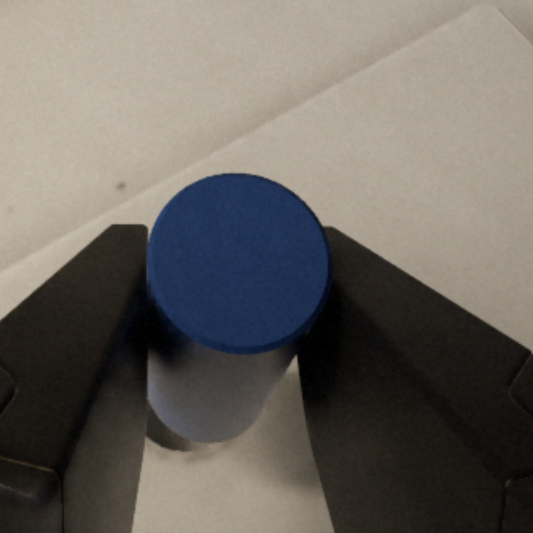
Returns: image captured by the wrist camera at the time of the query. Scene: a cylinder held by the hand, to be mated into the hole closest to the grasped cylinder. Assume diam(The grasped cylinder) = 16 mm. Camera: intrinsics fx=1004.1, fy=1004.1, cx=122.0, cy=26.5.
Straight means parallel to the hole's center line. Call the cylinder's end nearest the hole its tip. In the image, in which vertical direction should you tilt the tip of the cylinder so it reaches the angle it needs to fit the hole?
Down

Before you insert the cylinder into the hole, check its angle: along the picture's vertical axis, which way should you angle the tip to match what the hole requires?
Down

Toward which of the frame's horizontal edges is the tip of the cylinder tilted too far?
Toward the top edge

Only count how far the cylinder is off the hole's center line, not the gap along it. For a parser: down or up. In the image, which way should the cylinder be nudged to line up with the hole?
up

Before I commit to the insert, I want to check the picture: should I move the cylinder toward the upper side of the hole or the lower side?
Move it toward the upper side in the picture.

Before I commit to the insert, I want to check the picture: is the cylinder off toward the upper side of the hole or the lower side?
It's off toward the lower side in the picture.

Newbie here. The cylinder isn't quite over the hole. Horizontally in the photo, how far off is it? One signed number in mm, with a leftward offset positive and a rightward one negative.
-3.9 mm

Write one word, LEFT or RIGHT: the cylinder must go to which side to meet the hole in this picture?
LEFT

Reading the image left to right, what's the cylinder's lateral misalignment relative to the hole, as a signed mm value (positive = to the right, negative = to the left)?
+3.9 mm

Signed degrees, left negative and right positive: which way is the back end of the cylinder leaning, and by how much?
+6°

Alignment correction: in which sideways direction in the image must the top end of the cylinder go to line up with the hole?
Left
